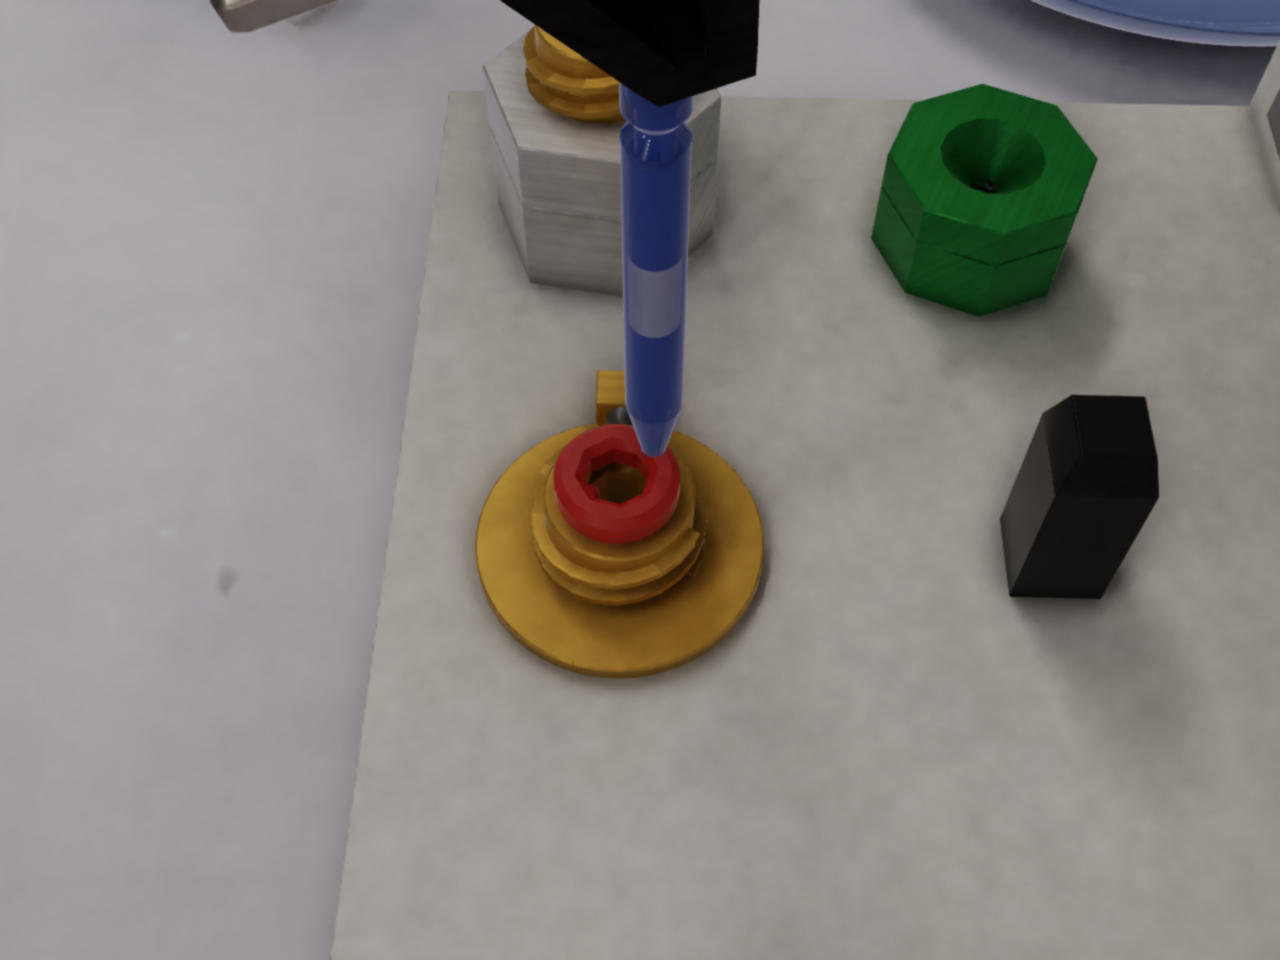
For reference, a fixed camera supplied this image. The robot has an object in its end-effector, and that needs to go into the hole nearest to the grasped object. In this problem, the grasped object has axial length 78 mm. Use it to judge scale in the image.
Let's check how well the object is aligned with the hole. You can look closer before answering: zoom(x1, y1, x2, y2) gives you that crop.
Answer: zoom(550, 310, 770, 530)
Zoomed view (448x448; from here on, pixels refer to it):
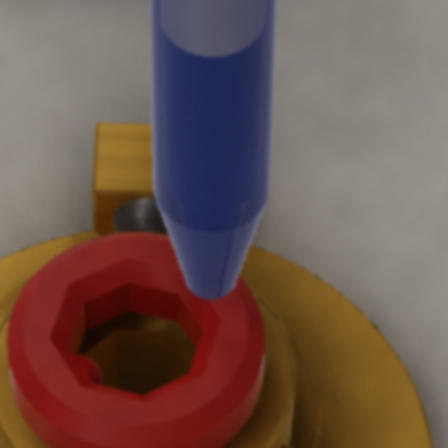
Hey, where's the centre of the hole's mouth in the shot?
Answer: (135, 329)
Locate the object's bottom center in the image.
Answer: (211, 280)
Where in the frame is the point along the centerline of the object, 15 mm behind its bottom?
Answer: (212, 146)
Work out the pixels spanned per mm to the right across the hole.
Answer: 14.4
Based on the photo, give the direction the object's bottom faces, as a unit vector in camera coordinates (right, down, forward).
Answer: [0.00, 0.56, 0.83]
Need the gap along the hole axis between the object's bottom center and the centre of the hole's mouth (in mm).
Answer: 4
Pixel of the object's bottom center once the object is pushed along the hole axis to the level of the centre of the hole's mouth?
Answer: (210, 310)
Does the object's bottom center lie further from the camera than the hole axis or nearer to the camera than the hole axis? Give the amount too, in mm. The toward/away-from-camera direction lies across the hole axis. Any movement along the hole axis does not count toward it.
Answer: 1 mm further
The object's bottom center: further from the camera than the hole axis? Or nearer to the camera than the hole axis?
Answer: further
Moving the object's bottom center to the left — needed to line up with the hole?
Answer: yes
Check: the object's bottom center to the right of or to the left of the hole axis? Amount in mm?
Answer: 5 mm right
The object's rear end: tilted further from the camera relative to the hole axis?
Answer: yes
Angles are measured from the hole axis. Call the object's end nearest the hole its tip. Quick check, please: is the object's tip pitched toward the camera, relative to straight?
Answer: Yes
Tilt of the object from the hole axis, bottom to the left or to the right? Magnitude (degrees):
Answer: 0°
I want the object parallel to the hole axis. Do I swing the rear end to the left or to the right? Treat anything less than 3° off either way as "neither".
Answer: neither
